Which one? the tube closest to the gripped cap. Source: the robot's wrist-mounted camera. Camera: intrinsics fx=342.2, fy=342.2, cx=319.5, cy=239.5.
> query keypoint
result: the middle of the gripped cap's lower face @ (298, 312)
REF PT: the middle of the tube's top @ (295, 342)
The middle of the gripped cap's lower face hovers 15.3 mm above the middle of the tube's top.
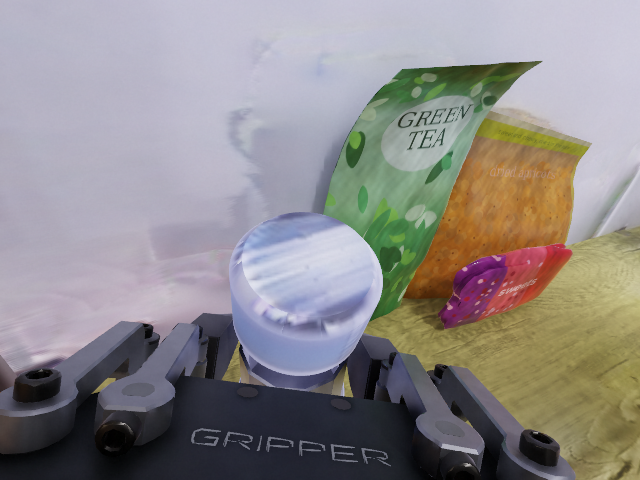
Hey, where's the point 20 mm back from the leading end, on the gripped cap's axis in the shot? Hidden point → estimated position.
(304, 284)
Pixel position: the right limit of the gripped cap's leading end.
(361, 318)
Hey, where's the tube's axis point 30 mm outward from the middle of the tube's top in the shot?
(298, 289)
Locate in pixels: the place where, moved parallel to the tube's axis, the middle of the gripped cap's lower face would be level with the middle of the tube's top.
(297, 338)
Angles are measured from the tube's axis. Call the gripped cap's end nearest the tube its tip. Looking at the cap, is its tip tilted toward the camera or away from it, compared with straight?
away
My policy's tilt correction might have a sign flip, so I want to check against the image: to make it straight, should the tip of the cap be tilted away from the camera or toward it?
The tip should be tilted toward the camera.
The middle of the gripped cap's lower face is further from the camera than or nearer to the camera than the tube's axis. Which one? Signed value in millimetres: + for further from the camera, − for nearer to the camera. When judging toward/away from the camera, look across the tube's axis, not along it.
2
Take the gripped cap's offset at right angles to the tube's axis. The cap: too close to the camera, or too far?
Too far
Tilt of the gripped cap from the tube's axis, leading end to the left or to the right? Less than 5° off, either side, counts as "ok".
ok
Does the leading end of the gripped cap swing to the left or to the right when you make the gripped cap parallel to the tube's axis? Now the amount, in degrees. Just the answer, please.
4° right
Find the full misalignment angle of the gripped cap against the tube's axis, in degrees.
14
